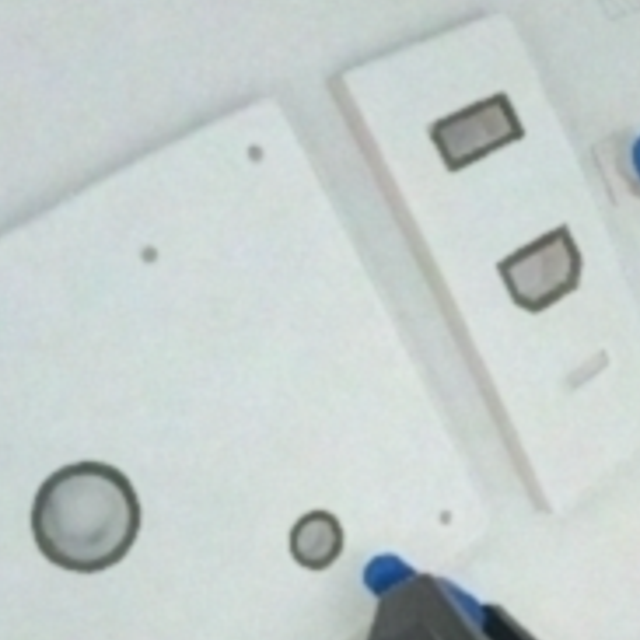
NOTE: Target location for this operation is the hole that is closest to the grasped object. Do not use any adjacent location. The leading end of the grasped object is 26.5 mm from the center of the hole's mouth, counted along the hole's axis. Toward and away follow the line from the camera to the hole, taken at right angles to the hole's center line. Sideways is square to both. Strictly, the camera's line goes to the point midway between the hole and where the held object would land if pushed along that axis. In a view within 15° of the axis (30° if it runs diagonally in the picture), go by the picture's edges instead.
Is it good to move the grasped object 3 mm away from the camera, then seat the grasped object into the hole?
Not yet. That move goes the wrong way. Swing the grasped object's rear end 7° up in the image, pivoting on its leading end. Shift the grasped object 3 mm toward the camera. Then slide it straight in.

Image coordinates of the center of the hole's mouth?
(316, 540)

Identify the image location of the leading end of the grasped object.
(383, 573)

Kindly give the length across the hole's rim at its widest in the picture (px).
42

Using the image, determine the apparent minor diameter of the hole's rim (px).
37

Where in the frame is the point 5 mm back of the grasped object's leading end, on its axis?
(393, 581)

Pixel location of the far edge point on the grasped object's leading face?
(400, 581)

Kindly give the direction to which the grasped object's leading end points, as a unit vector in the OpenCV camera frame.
[-0.40, -0.28, 0.88]

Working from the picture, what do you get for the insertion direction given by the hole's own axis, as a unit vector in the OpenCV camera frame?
[-0.46, -0.18, 0.87]

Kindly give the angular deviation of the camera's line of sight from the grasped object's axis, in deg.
30

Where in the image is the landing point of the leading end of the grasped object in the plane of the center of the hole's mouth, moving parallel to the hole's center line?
(328, 545)

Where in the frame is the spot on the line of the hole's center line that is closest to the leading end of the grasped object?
(370, 567)
